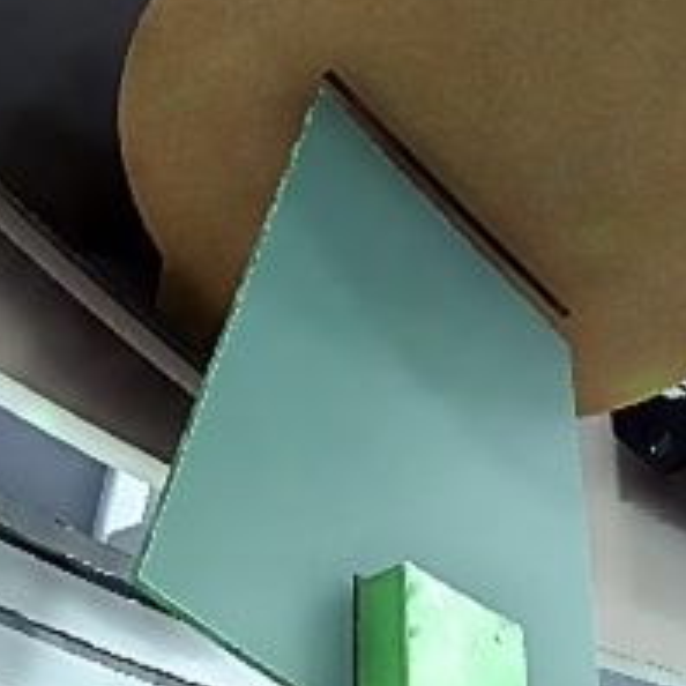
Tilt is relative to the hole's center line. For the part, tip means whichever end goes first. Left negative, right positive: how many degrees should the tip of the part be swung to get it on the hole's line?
4°

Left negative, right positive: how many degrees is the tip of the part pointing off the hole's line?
-4°

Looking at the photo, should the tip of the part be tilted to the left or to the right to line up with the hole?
To the right.

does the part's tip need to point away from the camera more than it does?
no

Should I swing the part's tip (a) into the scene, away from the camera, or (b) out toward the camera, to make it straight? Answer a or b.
b
